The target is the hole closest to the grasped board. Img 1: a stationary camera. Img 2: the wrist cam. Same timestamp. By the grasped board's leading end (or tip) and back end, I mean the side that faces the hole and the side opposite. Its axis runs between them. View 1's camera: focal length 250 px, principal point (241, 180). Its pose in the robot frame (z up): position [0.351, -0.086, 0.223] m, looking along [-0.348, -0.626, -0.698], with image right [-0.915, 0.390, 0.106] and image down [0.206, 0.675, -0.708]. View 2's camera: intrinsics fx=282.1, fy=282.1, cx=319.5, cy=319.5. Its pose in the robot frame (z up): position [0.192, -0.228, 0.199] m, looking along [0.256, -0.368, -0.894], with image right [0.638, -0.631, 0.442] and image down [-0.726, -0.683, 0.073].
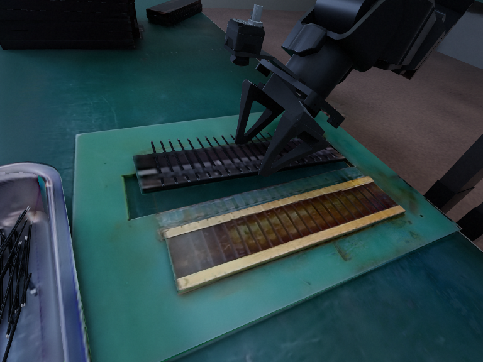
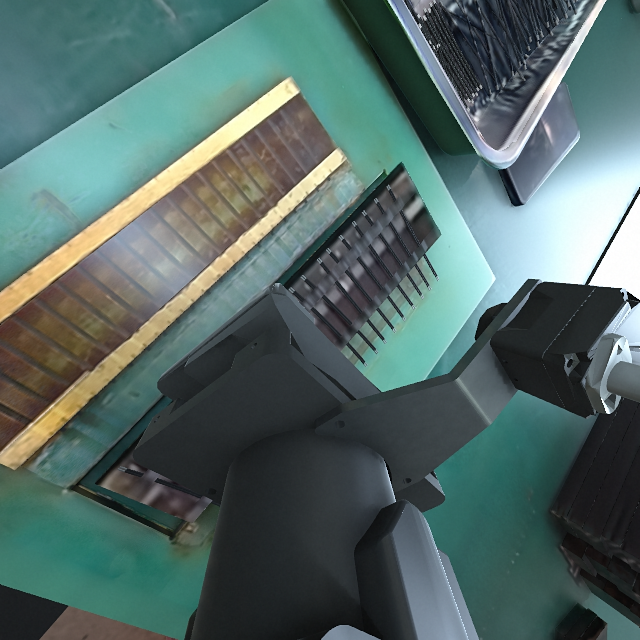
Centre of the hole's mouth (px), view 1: (249, 170)
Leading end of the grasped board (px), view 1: (251, 159)
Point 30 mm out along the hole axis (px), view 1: (252, 152)
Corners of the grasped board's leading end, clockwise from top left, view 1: (132, 157), (317, 138), (346, 160), (141, 195)
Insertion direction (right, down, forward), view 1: [-0.11, 0.71, 0.70]
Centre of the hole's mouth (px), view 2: (291, 331)
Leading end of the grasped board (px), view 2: (299, 334)
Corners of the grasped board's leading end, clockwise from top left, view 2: (399, 162), (439, 234), (192, 520), (95, 480)
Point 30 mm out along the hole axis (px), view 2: (307, 336)
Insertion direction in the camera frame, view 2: [-0.44, -0.07, 0.89]
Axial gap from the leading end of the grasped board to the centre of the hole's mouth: 19 mm
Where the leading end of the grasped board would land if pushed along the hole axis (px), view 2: (290, 331)
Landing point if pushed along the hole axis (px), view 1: (249, 170)
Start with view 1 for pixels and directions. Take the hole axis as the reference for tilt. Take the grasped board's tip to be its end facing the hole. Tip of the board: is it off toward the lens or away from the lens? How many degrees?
Toward the lens, 7°
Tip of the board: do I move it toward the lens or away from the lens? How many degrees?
Away from the lens, 7°
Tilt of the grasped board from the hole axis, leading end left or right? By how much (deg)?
Left, 2°
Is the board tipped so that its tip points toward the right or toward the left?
Its tip points toward the left.
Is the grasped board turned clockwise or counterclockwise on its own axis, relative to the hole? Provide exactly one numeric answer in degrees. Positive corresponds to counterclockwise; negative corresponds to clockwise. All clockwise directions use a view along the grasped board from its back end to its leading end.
2
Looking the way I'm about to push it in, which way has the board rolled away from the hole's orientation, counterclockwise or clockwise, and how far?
Counterclockwise, 2°.
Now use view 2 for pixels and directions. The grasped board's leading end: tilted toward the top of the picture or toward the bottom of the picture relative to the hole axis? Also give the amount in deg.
Up, 7°
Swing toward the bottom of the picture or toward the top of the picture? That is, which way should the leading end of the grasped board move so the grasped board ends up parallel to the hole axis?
Down
